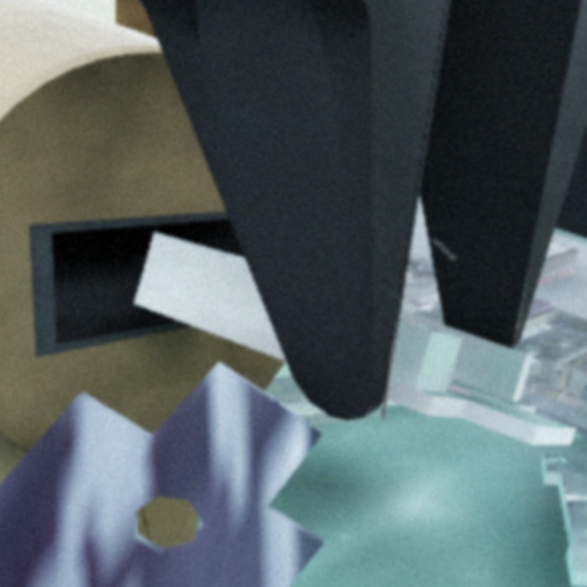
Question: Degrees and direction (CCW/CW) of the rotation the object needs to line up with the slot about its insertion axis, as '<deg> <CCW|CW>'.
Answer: 19 CCW
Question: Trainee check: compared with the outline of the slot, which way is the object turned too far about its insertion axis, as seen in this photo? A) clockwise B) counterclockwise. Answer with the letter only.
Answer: A
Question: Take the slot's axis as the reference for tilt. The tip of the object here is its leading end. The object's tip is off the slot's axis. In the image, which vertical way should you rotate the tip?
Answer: Up
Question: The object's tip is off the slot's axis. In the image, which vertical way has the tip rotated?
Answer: Down
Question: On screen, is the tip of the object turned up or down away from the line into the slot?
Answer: down
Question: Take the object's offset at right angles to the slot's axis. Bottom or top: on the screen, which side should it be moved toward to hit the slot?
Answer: bottom
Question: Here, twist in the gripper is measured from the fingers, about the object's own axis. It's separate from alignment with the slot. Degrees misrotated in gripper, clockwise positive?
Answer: +20°
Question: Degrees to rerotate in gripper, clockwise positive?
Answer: -20°
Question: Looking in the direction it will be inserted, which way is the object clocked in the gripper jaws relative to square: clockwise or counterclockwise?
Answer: Clockwise
